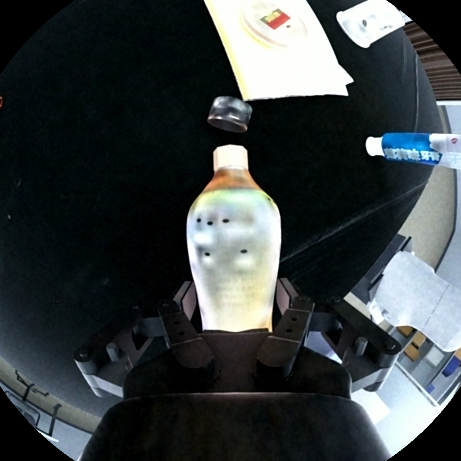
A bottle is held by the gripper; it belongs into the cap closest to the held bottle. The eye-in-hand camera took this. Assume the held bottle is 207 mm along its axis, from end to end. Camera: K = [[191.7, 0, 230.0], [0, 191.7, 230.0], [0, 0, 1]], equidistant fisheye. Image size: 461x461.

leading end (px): (230, 150)
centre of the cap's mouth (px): (226, 125)
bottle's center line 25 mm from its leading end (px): (231, 182)
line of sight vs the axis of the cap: 75°
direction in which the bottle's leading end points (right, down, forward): [-0.04, -1.00, -0.06]
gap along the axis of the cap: 19.1 mm
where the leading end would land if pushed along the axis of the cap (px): (236, 128)
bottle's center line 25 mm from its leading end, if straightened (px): (221, 182)

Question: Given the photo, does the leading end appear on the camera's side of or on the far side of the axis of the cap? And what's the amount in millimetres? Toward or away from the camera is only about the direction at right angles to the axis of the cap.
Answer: Hard to tell from this view: probably between 5.0 mm to the camera's side and 8.0 mm to the far side. I'd look again from closer, or from another side.

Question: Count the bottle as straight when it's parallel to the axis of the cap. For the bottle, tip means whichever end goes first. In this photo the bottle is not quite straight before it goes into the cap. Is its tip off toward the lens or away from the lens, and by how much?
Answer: Away from the lens, 14°

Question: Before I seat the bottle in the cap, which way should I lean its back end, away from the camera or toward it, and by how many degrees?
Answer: Away from the camera, by 14 degrees.

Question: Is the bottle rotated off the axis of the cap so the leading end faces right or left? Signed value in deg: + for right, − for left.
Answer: -16

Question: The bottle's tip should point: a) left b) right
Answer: b
